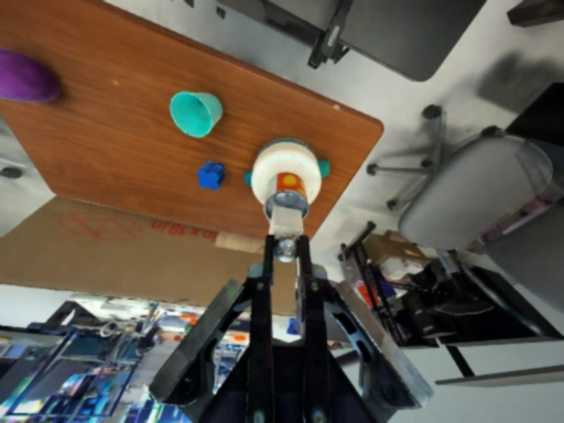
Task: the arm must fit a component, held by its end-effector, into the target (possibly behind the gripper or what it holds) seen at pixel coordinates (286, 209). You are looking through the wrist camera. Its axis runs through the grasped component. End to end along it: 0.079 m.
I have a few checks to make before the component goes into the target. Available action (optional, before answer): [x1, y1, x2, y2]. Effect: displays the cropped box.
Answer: [220, 160, 380, 320]
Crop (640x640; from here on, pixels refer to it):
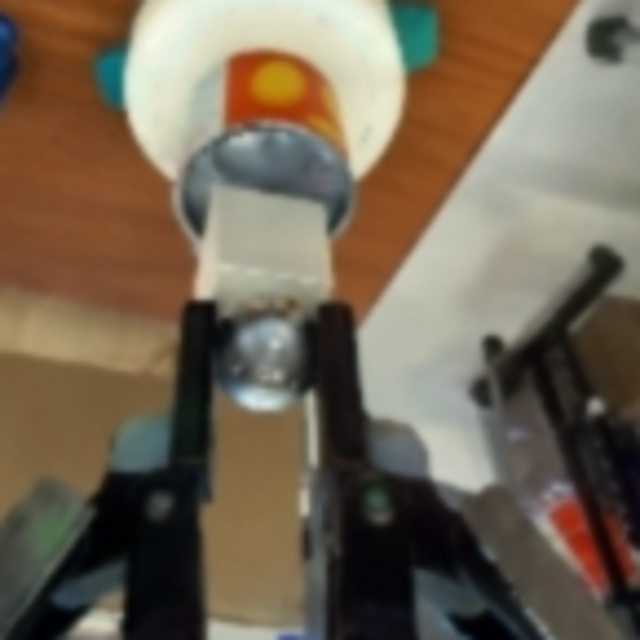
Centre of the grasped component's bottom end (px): [258, 242]
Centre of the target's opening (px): [264, 201]
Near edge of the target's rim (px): [263, 132]
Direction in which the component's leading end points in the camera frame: [-0.01, -0.33, 0.95]
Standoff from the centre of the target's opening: 24.6 mm
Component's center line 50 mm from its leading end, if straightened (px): [260, 370]
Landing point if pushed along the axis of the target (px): [258, 195]
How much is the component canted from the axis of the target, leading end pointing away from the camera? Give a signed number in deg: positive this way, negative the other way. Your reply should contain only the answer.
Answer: 21
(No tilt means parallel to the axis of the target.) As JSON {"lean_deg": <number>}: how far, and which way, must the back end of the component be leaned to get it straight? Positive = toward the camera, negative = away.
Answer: {"lean_deg": -21}
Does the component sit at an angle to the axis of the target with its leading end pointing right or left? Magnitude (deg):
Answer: Left, 1 degree
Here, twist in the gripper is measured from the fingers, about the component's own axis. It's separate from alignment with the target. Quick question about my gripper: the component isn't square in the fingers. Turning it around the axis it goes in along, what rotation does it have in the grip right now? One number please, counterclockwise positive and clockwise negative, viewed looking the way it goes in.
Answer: -10°
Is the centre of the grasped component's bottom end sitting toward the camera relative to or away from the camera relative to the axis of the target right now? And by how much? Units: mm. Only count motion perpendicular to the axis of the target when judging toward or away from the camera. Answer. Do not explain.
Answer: Toward, 2.8 mm
